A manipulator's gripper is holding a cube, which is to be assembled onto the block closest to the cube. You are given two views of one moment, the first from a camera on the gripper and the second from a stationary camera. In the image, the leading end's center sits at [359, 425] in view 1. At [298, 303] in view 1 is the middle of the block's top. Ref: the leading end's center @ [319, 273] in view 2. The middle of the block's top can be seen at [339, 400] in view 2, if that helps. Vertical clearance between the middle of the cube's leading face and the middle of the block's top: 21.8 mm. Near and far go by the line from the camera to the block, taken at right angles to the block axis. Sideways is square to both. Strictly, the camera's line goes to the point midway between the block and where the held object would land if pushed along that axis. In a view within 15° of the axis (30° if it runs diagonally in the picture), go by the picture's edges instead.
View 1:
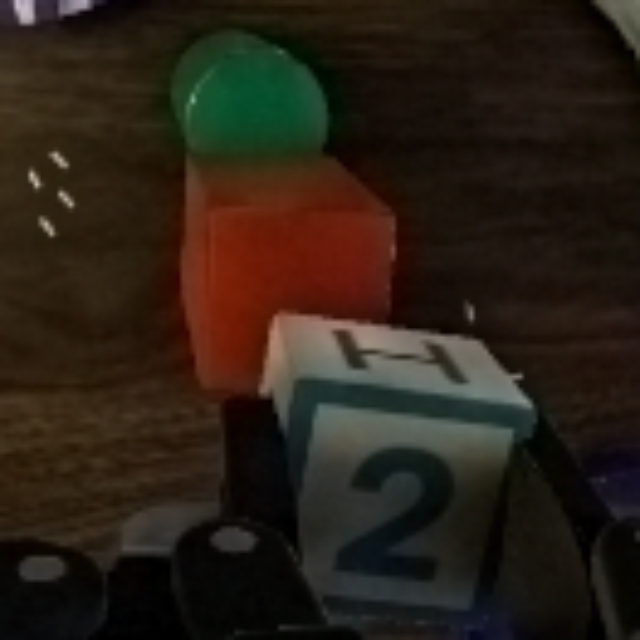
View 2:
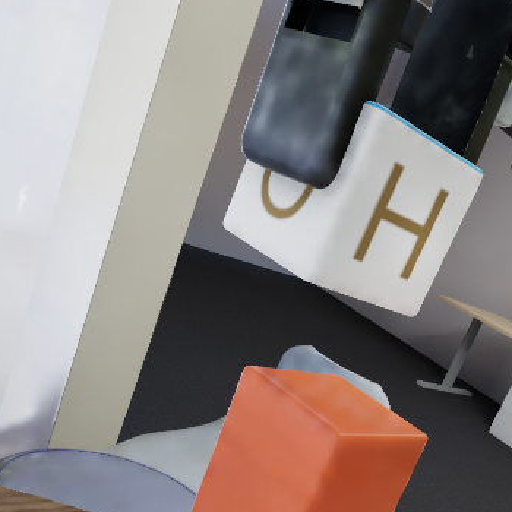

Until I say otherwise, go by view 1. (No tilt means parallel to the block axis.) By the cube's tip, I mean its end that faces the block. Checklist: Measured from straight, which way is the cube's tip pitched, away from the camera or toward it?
The tip is pitched 2° away from the camera.
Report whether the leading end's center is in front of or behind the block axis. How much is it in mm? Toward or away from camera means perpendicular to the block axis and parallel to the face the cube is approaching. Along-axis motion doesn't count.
behind, 13.7 mm
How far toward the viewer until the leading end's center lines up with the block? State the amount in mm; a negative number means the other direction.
13.7
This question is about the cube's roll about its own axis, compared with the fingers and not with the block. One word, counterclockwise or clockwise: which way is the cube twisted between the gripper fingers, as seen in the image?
clockwise
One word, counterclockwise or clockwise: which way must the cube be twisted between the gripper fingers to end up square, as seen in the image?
counterclockwise
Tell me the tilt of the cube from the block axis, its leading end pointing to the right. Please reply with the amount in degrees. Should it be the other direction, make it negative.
1
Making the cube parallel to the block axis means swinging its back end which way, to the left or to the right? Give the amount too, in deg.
right, 1 deg
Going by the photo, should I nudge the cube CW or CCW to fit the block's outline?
Nudge it 6° CCW.
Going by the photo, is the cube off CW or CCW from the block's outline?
It's off 6° CW.
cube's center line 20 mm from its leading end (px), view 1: [382, 479]
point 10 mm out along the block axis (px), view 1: [307, 321]
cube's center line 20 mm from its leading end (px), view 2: [361, 176]
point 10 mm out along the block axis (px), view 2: [358, 356]
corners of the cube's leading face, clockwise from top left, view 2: [218, 225], [329, 267], [417, 320], [304, 282]
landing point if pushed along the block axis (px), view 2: [280, 372]
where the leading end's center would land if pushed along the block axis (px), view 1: [335, 377]
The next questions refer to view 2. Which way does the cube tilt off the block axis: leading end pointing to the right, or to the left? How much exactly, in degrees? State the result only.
left, 2 deg
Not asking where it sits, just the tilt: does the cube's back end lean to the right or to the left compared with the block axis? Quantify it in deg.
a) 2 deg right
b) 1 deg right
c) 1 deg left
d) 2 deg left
a
